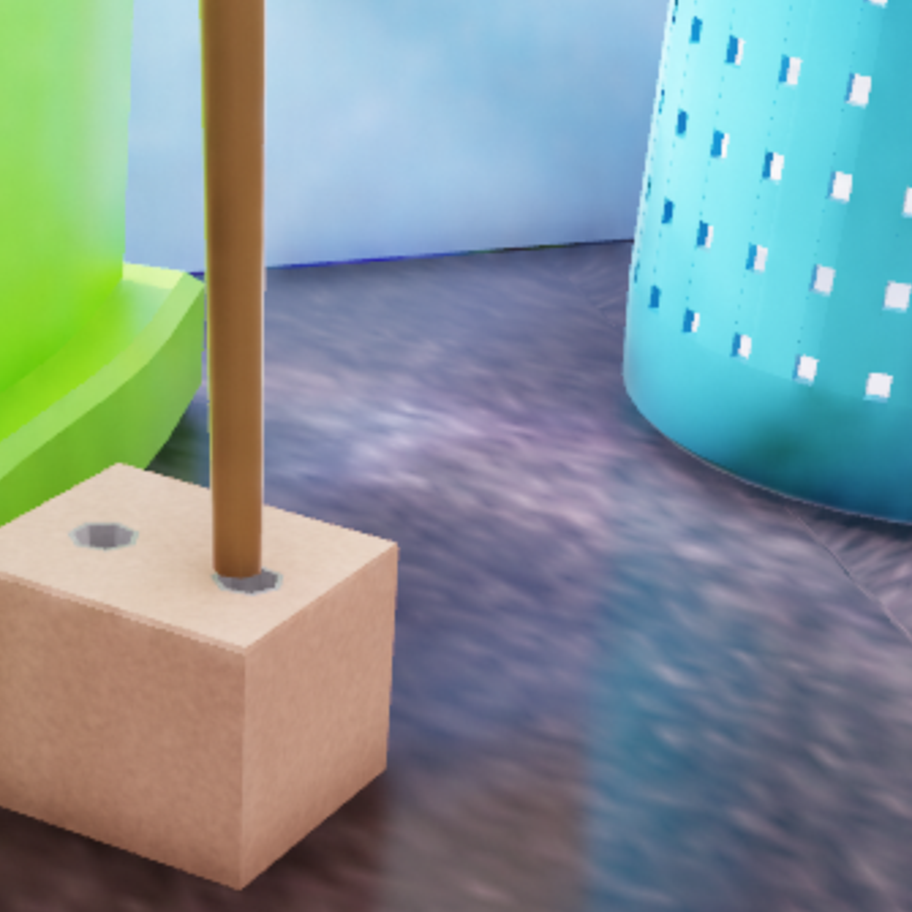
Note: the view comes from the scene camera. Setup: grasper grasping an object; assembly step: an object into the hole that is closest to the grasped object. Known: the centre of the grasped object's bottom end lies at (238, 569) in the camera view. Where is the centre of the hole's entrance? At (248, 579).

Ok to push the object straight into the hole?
Not yet. Tilt the object's back end 3.6° to the near side, pivoting on its lower end. Shift the object 1 mm right and 1 mm to the near side. Then push it straight in.
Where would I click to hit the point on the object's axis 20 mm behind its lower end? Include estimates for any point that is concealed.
(236, 352)
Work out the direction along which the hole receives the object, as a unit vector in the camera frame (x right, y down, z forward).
[-0.08, 0.85, 0.51]
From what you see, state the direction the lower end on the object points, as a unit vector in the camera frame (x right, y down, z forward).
[-0.05, 0.89, 0.46]
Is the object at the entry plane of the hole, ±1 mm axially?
Yes
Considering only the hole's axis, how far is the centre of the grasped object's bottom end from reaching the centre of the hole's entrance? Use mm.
0 mm
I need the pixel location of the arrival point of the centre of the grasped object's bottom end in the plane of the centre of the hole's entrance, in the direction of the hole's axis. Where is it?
(238, 572)
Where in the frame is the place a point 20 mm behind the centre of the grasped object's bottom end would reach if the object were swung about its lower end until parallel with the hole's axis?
(242, 357)
